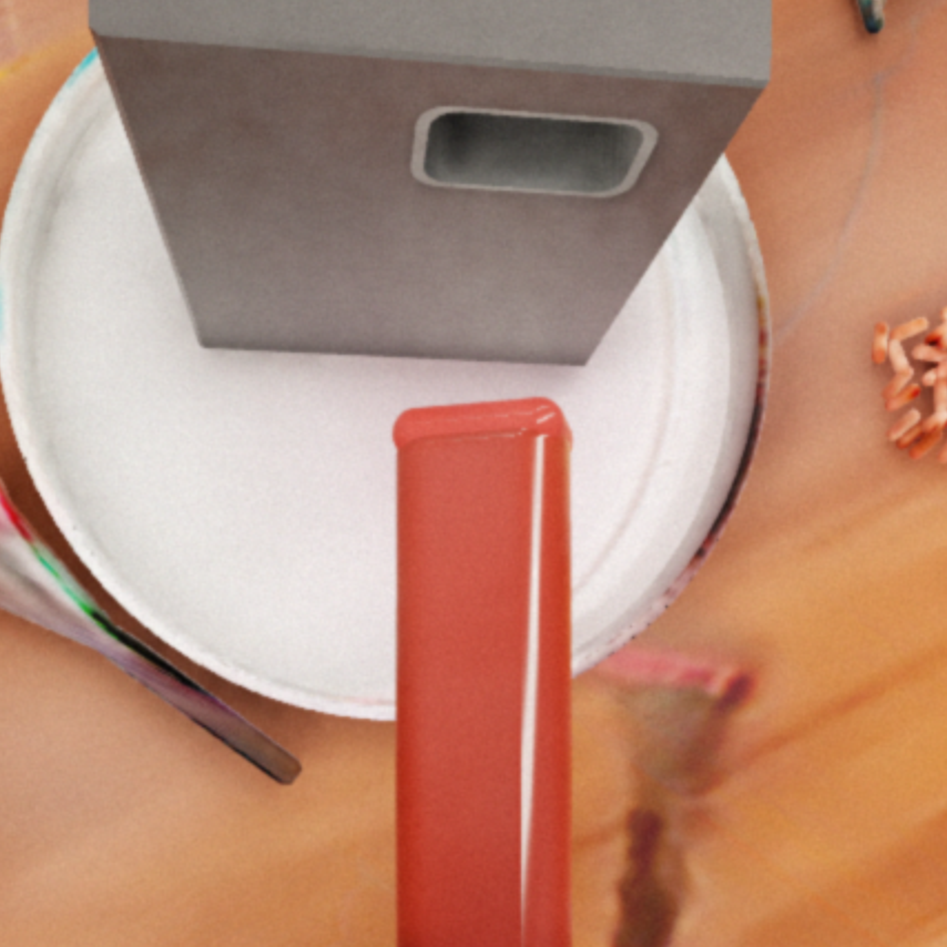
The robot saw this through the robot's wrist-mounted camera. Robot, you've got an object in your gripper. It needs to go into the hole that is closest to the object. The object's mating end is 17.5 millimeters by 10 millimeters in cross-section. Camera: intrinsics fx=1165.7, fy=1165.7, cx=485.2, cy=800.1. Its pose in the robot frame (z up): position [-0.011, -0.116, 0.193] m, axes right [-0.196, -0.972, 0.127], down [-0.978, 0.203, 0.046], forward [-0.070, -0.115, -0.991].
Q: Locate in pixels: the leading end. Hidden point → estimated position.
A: (483, 413)
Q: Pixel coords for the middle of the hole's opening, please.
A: (530, 154)
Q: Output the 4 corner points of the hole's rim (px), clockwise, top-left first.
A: (431, 109), (651, 126), (617, 194), (421, 181)
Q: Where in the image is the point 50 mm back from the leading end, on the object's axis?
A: (484, 908)
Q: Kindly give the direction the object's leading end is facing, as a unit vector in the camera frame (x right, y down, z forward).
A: [0.00, -1.00, 0.02]
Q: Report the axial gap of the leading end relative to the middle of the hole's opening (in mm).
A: 28.4 mm
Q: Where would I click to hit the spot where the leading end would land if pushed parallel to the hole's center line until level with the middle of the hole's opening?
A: (485, 125)
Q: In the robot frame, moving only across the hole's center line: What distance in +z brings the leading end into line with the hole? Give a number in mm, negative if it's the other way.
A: -5.1
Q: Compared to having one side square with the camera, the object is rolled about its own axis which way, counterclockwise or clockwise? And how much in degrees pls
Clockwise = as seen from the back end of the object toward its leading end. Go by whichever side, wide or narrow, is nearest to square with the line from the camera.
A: Counterclockwise, 14°
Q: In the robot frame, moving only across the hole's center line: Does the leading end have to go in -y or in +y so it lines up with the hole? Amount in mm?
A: -y, 5.4 mm
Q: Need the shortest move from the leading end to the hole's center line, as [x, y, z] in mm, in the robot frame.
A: [-1.1, -5.4, -5.1]
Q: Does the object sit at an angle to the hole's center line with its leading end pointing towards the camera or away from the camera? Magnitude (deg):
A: Away, 4°
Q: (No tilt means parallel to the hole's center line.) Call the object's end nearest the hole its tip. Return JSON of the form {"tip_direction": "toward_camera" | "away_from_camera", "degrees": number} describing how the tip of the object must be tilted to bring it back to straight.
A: {"tip_direction": "toward_camera", "degrees": 4}
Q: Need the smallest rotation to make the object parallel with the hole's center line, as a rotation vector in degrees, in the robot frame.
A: [-1, -4, 0]
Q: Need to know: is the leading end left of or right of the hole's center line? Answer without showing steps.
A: Left
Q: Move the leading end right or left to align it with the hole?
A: Right
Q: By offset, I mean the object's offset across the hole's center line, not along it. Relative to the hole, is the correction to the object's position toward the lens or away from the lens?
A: Away from the lens
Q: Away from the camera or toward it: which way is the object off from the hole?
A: toward
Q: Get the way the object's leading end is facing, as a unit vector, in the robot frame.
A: [0.98, -0.20, -0.07]
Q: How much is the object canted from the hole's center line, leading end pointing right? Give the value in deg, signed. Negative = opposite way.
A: 0
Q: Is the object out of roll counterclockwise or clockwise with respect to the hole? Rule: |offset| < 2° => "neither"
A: Counterclockwise
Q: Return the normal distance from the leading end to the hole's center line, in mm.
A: 7.5 mm
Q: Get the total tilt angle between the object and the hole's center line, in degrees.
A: 4°
